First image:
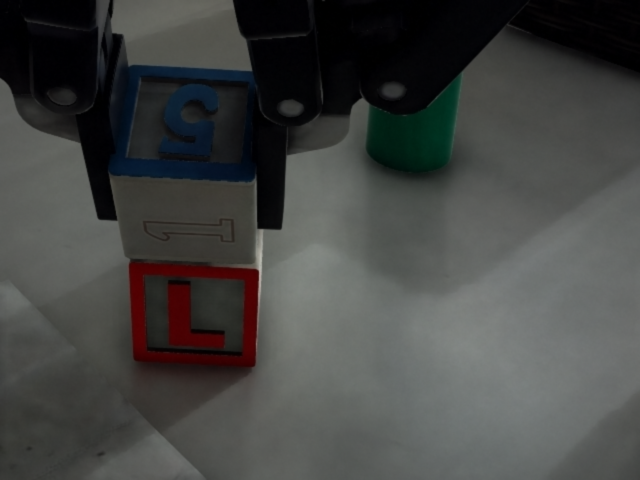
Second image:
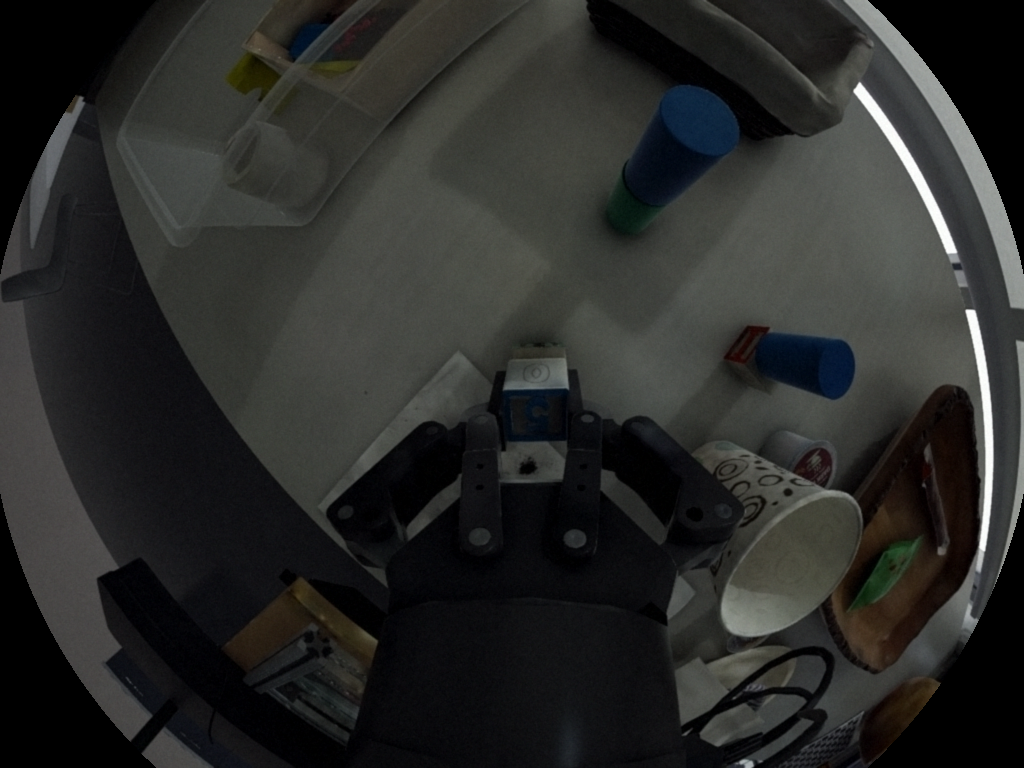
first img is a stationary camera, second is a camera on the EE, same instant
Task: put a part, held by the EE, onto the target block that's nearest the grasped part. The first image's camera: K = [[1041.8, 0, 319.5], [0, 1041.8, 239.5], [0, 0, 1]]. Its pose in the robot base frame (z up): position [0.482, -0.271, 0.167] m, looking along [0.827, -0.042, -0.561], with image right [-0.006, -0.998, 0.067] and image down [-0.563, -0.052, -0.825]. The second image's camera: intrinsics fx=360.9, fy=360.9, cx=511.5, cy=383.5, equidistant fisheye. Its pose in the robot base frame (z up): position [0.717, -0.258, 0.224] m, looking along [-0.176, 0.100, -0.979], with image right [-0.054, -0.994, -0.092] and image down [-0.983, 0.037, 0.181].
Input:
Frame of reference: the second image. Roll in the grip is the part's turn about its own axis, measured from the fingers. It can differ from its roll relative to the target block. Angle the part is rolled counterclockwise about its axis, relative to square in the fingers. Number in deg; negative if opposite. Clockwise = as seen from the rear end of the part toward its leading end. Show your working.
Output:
Across its leading end, its midline runs from (510, 384) to (566, 383)
Square in the fingers, that would run from (510, 384) to (566, 383)
So it's rolled about 0°
Final answer: 0
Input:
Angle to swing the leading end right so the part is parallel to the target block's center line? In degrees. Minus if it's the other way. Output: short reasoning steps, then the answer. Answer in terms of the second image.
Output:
Leading end at (538, 383)
20 mm back along its center line: (537, 405)
If it were straight, that would be at (537, 391)
The difference has a component of 0.3 px right
At about 2.12 px/mm, that's 0.3 / 2.12 = 0.1 mm
Its rear end leans asin(0.1 / 20) = 0° that way
Final answer: 0
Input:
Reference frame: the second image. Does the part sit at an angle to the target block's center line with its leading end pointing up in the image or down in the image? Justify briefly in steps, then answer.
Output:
Leading end at (538, 383)
20 mm back along its center line: (537, 405)
If it were straight, that would be at (537, 391)
The difference has a component of 15.0 px down in the image
At about 2.06 px/mm, that's 15.0 / 2.06 = 7.3 mm
Its rear end leans asin(7.3 / 20) = 21° that way, so its leading end points up in the image
Final answer: up
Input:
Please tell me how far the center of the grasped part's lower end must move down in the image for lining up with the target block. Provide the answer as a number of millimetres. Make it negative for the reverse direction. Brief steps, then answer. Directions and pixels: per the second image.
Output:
Leading end at (538, 383), target block at (539, 374)
Gap along the axis ≈ 8.0 mm
Pushed straight on, it lands at (538, 381)
Its miss has a component of 6.1 px down in the image
Scale that way ≈ 1.81 px/mm
Offset = 6.1 / 1.81 = 3.4 mm
Final answer: -3.4
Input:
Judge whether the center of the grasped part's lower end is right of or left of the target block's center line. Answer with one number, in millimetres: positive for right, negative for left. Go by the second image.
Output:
-0.5
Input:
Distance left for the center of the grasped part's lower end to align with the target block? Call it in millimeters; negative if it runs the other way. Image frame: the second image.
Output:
-0.5
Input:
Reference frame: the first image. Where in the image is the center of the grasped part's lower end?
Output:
(196, 207)
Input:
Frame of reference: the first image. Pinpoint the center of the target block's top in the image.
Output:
(200, 228)
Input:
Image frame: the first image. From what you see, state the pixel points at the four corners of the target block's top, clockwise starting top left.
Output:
(145, 191), (264, 197), (259, 269), (127, 262)
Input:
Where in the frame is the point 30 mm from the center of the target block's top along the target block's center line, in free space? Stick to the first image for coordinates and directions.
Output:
(200, 114)
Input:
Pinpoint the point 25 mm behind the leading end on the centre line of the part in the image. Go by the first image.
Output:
(190, 136)
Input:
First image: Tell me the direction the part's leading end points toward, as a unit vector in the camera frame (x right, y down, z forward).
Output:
[-0.05, 0.56, 0.82]
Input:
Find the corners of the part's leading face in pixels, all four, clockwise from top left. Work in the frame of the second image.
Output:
(508, 359), (566, 357), (565, 406), (512, 407)
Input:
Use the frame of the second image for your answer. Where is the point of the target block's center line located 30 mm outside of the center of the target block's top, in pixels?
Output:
(538, 385)
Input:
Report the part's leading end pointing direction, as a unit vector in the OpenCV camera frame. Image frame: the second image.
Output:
[0.08, -0.53, 0.85]
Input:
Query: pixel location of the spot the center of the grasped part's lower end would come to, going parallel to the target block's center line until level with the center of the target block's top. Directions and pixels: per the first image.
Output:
(196, 236)
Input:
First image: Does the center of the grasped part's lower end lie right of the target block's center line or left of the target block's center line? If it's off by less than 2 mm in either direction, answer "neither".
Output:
neither
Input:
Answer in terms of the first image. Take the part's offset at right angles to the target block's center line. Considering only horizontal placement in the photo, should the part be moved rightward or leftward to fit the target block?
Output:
It should be moved rightward.
